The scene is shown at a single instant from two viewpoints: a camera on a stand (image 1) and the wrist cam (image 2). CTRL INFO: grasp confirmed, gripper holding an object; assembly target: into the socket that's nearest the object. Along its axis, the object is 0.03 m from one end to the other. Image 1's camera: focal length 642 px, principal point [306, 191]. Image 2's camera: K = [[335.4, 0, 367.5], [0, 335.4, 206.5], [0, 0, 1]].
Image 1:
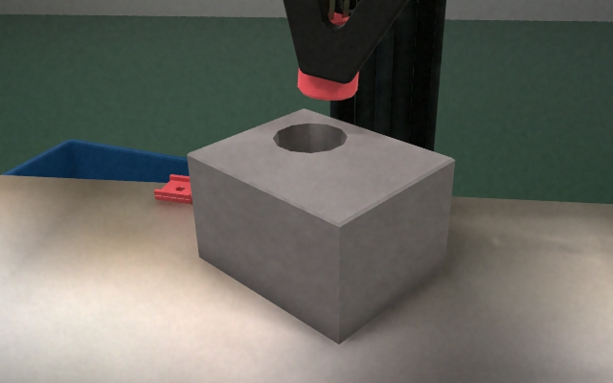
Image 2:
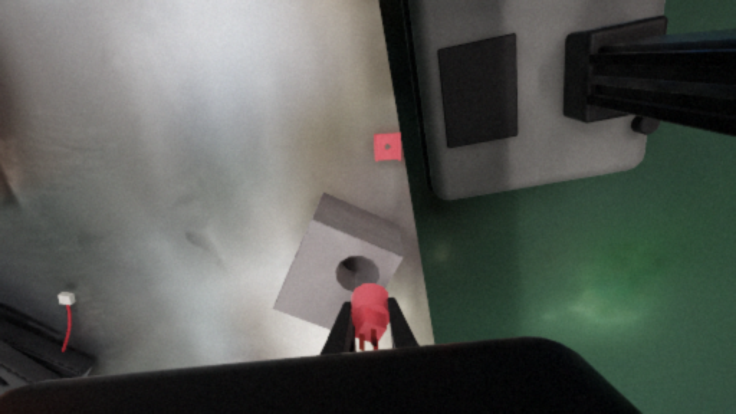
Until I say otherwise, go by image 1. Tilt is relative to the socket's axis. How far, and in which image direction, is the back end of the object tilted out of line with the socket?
4.2° to the right

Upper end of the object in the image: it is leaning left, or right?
right

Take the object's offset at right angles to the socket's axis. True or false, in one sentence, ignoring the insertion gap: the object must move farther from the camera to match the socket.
False, it must not move farther from the camera.

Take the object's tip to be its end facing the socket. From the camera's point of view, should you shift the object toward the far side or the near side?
The near side

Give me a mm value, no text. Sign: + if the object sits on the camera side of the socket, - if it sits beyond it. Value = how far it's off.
-5

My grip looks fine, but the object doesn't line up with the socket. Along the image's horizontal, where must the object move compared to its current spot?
To the left of it.
